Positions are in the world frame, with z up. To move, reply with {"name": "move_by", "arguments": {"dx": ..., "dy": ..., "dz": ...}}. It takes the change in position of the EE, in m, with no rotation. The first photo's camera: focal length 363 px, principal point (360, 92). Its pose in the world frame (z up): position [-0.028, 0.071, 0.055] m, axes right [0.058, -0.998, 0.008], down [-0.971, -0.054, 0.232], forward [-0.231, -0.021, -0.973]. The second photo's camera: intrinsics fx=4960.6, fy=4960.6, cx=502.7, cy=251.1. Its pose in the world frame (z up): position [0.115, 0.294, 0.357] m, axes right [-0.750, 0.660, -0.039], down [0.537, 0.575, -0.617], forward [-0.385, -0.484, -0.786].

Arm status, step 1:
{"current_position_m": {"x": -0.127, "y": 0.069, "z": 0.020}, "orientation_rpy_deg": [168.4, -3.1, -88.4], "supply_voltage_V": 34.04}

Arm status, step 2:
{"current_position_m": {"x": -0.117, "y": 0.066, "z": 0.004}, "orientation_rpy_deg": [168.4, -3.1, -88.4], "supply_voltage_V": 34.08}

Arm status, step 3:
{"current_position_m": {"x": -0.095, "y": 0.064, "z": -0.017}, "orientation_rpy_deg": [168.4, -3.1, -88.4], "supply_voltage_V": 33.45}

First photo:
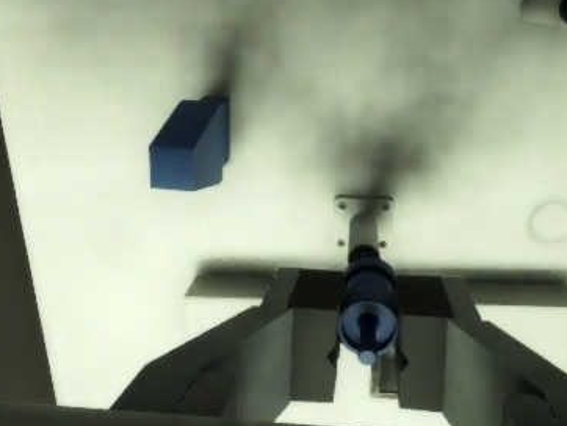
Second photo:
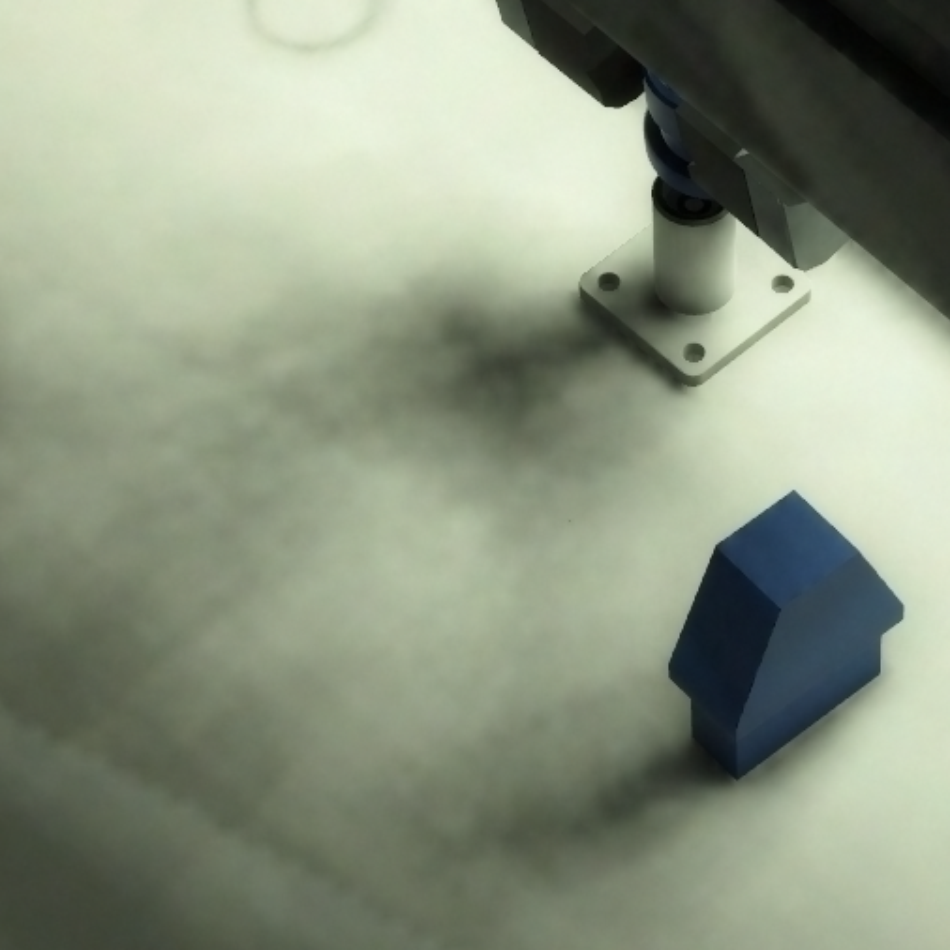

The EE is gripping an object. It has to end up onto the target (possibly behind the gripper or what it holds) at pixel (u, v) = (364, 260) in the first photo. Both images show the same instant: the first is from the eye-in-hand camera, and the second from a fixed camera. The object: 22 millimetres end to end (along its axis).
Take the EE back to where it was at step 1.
{"name": "move_by", "arguments": {"dx": -0.032, "dy": 0.005, "dz": 0.037}}
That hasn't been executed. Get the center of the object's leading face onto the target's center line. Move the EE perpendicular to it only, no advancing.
{"name": "move_by", "arguments": {"dx": 0.005, "dy": 0.002, "dz": 0.000}}
